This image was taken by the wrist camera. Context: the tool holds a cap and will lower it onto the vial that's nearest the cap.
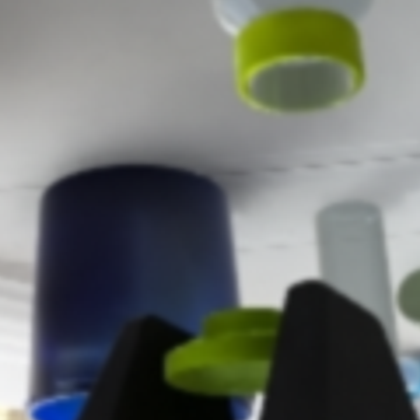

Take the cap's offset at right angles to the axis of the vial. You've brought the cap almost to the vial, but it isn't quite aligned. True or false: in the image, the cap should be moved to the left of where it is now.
False
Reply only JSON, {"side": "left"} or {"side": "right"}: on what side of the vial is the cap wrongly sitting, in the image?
{"side": "left"}
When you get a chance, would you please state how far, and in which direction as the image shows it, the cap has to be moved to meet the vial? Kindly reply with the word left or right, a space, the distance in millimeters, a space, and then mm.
right 8 mm
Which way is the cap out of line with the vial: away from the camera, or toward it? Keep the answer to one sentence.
It is out of line away from the camera.
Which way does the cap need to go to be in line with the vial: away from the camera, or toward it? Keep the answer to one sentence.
It needs to go toward the camera.
